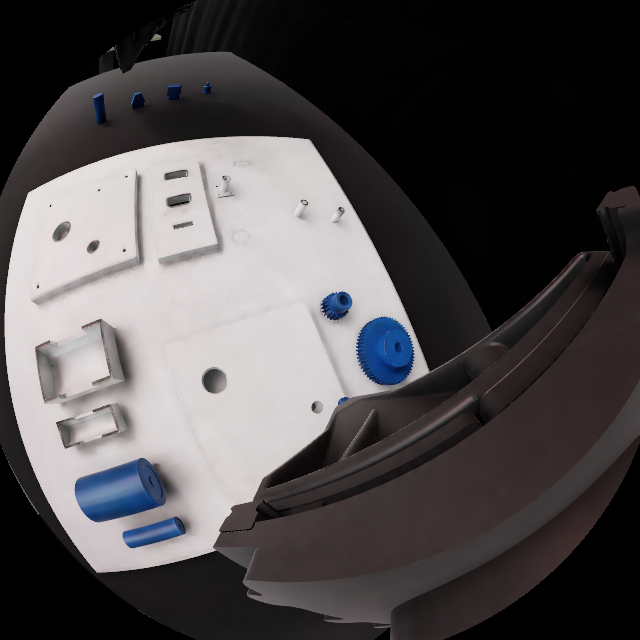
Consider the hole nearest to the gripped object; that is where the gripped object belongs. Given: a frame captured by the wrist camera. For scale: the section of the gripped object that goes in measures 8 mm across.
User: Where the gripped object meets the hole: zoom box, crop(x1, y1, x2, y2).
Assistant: crop(300, 350, 400, 450)
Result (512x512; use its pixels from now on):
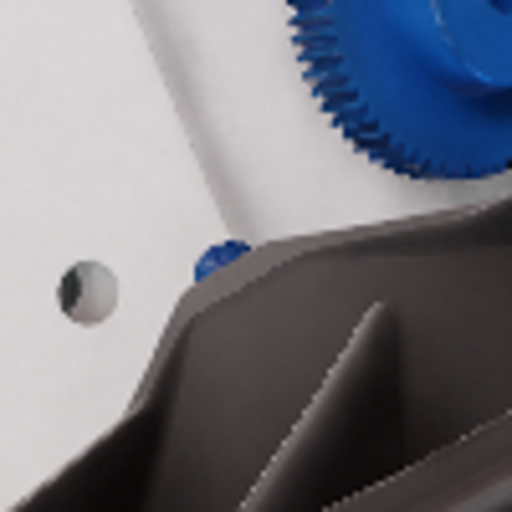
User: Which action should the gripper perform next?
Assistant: Tilt the gripped object's tail end 16.8° toward the top of the picture and 13.7° away from the viewer, pivoting on its leading end. Shift the gripped object 5 mm toward the bottom of the picture and 5 mm toward the viewer. Then guide it straight in.
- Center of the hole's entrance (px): (89, 293)
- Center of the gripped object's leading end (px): (227, 271)
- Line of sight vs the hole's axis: 24.1°
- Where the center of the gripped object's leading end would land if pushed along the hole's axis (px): (124, 263)
